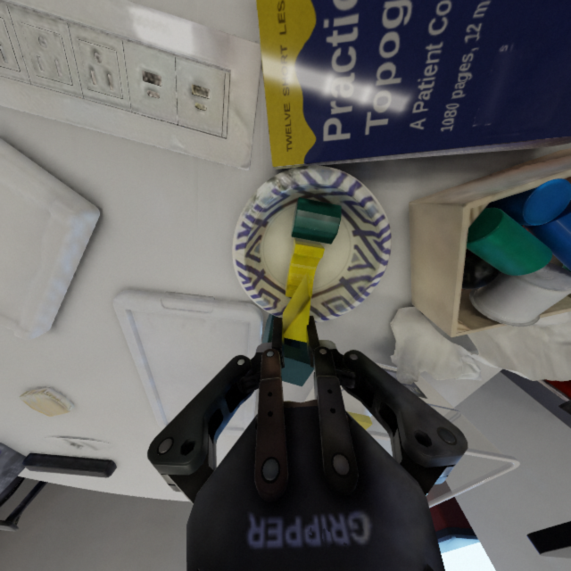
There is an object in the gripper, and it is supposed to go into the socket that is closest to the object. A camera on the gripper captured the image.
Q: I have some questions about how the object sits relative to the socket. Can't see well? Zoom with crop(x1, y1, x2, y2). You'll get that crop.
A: crop(210, 260, 350, 400)
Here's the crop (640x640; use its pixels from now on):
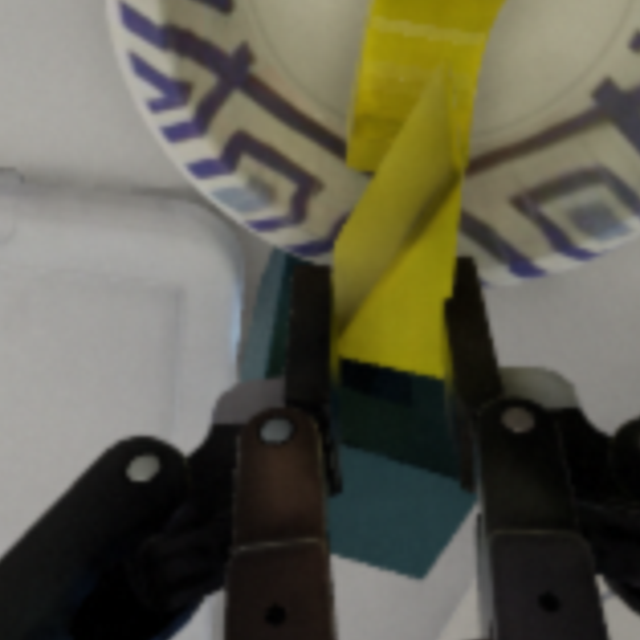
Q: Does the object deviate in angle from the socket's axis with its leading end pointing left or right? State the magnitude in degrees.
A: 5° left
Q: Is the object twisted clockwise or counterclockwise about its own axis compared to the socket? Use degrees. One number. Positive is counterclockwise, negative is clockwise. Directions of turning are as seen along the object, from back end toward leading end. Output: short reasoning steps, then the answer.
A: Across its leading end, its midline runs from (330, 295) to (438, 320)
Matched to the socket, that would run from (331, 289) to (438, 326)
So it's rolled about 7° counterclockwise
Answer: 7
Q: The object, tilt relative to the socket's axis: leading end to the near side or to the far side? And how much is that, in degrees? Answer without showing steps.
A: 15° to the far side
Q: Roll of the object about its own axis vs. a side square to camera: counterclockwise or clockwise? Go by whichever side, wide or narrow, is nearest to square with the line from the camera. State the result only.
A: Counterclockwise
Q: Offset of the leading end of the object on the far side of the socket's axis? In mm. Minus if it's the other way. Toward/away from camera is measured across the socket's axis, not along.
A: -8.2
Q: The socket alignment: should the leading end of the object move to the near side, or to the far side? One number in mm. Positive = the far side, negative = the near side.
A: 8.2
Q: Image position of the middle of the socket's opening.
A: (355, 341)
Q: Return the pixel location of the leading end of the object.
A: (385, 308)
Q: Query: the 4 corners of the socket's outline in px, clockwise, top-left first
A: (305, 281), (408, 315), (412, 409), (293, 371)
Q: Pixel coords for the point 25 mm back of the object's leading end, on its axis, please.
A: (433, 242)
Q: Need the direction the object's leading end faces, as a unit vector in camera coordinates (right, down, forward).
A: [-0.35, 0.68, 0.65]
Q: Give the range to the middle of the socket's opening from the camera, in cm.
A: 19.5 cm
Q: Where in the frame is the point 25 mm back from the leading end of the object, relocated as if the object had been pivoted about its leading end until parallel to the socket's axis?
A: (432, 219)
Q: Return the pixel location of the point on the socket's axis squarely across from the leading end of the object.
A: (385, 283)
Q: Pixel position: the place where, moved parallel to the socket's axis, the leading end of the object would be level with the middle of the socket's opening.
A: (354, 367)
